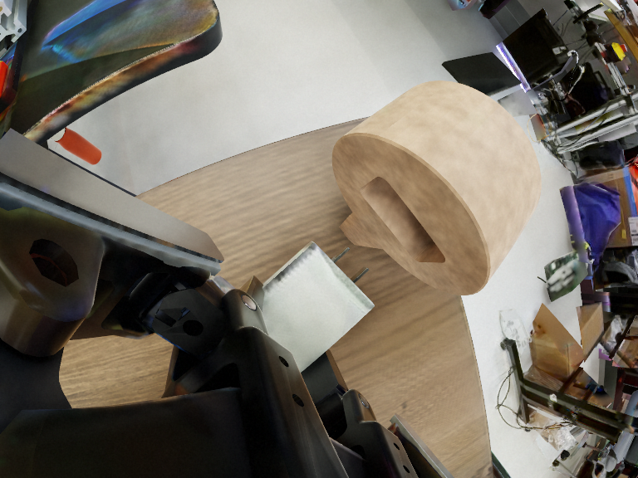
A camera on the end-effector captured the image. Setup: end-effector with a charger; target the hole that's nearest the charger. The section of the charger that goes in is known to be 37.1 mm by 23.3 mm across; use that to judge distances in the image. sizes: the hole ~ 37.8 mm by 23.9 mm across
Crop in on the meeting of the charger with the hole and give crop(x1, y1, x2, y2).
crop(210, 140, 480, 410)
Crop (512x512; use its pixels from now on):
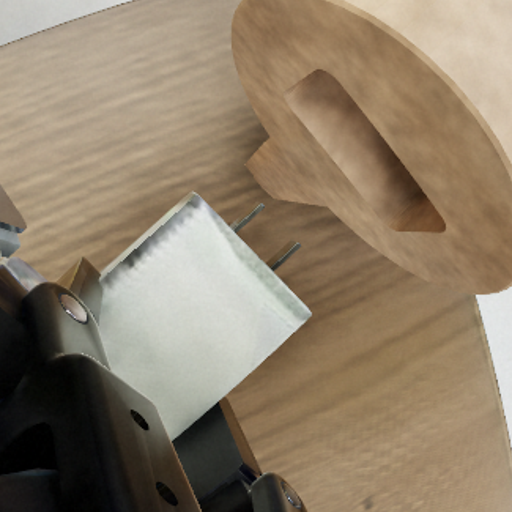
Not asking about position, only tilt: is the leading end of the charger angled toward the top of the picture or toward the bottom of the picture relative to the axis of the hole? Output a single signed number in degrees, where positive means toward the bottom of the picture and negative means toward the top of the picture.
-0.1
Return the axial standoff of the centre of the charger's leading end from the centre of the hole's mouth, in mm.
14 mm
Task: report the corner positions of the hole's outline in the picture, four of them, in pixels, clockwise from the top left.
(279, 95), (323, 63), (453, 233), (388, 231)
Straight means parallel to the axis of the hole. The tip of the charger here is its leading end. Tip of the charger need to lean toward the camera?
No
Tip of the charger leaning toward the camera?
Yes
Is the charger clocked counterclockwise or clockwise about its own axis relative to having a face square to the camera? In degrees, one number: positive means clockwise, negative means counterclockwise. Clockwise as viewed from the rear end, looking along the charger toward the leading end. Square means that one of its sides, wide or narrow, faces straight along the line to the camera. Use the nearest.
12.0
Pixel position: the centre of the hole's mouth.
(362, 158)
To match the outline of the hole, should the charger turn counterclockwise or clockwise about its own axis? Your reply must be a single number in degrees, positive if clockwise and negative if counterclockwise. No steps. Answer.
0.7
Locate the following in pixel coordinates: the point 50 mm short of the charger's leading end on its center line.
(118, 369)
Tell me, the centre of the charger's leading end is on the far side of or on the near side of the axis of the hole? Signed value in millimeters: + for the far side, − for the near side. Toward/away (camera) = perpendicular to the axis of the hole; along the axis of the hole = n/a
25
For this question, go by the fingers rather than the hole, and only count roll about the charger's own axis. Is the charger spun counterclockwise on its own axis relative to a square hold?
yes
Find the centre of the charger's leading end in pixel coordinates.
(279, 223)
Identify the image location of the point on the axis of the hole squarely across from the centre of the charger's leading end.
(309, 209)
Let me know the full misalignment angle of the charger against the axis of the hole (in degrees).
5.7°
